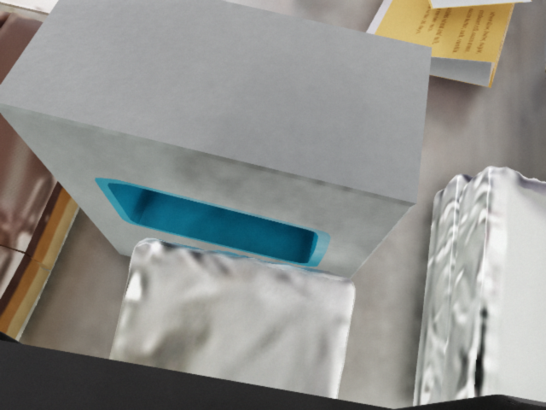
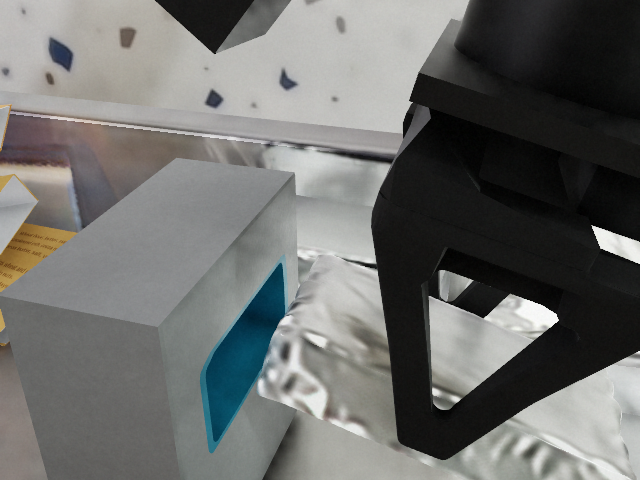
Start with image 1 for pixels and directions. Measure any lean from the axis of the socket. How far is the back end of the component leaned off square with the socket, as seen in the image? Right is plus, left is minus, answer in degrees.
4.9°
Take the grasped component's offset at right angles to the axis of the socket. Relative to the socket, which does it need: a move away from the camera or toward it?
away
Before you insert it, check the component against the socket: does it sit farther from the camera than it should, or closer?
Closer
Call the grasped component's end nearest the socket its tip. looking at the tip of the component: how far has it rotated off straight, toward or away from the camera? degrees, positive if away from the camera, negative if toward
-17.7°
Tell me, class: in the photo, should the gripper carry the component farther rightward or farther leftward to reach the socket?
It should carry it farther leftward.
